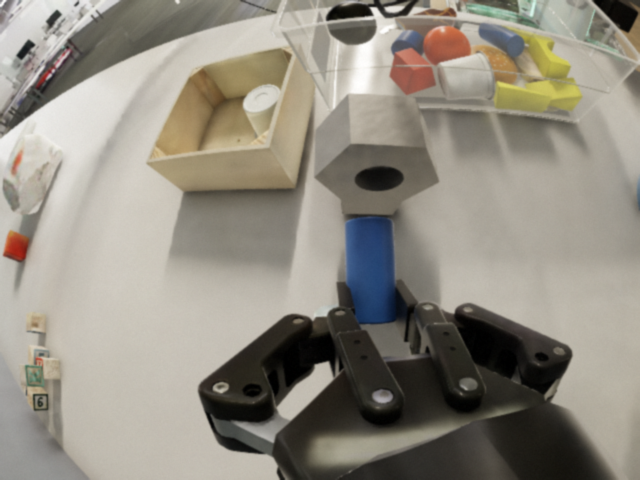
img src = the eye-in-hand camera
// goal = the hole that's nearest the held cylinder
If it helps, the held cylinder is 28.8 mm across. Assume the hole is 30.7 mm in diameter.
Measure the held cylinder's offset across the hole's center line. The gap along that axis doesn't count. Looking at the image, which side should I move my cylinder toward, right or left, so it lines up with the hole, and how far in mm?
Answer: Right, 7.8 mm
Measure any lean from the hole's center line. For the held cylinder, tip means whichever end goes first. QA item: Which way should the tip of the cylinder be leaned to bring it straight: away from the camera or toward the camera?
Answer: The tip should be leaned 8.8° away from the camera.
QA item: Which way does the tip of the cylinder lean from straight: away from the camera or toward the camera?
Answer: The tip leans 8.8° toward the camera.
